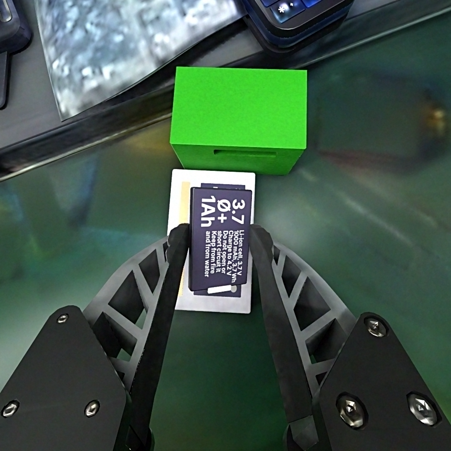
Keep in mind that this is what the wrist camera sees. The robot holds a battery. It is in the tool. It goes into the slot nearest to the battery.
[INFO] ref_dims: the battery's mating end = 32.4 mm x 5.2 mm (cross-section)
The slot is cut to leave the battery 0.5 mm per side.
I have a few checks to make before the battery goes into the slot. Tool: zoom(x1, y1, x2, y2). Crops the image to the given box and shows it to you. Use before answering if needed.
zoom(80, 100, 300, 320)
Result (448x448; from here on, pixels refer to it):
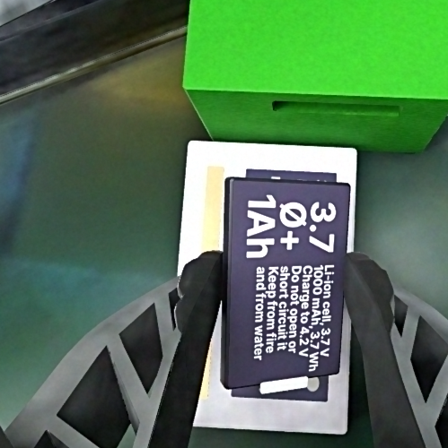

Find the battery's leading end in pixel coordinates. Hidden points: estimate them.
[290, 179]

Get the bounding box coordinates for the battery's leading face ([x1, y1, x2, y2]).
[223, 176, 352, 182]

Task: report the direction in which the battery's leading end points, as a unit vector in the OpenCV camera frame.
[0.04, -0.99, -0.15]

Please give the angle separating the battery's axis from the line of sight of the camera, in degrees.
89 degrees

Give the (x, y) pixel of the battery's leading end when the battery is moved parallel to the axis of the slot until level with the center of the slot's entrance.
[295, 100]

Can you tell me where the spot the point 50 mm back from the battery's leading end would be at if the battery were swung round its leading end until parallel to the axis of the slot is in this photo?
[278, 388]

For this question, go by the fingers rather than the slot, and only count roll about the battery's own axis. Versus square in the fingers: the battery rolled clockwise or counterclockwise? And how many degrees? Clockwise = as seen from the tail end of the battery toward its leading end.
clockwise, 23 degrees

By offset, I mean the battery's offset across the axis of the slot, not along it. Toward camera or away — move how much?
4 mm away from the camera.

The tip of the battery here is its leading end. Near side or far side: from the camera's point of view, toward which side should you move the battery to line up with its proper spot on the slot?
Far side

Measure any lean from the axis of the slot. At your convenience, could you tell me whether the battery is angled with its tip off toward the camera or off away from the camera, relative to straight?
Toward

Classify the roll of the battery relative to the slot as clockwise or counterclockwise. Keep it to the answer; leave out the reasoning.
clockwise

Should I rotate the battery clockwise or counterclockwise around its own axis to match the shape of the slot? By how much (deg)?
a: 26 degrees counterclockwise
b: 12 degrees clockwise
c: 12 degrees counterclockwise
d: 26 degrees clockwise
a

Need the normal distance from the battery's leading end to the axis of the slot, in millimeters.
11 mm
